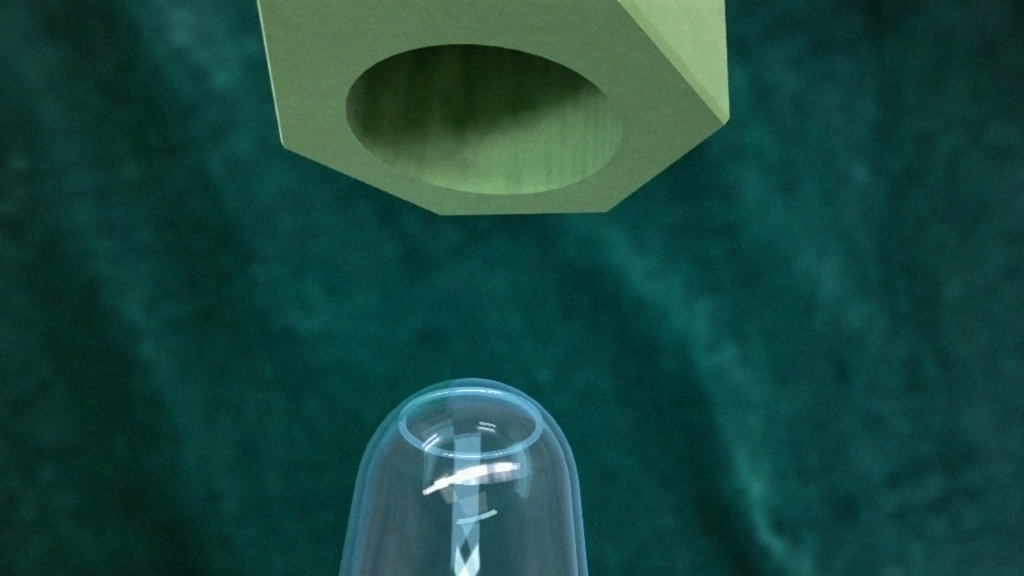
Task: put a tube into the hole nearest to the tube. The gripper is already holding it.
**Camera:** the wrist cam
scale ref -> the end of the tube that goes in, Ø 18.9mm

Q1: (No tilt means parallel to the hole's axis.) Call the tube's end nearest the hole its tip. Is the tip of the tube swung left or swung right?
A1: It's swung left.
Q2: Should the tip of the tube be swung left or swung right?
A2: It should be swung right.
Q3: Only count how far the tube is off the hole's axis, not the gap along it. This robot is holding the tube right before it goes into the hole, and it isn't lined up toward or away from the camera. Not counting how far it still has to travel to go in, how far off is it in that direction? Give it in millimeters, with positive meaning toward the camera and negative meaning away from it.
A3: -12.0 mm
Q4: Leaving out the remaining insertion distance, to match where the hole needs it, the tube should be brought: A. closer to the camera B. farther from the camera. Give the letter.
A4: A
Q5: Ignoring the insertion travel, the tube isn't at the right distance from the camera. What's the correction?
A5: Bring it closer to the camera.
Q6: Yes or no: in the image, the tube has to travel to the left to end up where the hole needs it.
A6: Yes
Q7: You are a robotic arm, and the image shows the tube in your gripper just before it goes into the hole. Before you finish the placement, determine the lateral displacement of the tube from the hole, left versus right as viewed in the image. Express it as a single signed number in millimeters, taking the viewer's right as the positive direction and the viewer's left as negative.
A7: +0.8 mm
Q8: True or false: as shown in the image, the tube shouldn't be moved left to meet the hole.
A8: False
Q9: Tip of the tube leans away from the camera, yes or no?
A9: Yes
